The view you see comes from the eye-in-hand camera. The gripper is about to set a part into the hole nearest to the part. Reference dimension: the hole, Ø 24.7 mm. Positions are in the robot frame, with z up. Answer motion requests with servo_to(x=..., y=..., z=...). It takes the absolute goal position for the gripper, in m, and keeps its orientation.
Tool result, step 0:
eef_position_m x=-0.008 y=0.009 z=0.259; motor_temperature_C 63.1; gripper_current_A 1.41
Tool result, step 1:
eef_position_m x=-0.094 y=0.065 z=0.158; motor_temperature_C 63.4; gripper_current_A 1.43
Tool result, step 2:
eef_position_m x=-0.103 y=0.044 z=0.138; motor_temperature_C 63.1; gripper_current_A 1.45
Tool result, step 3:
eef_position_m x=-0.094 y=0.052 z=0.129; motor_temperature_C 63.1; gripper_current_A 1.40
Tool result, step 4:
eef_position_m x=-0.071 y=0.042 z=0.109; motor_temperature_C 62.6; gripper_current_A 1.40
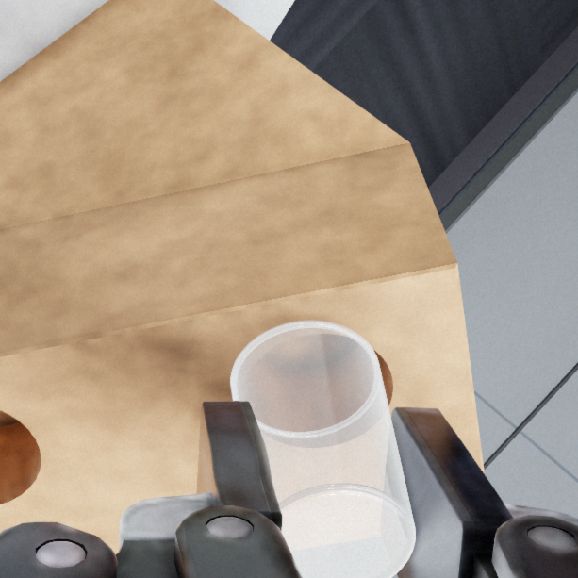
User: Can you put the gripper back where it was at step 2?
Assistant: servo_to(x=-0.103, y=0.044, z=0.138)
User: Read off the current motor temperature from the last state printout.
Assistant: 62.6 C
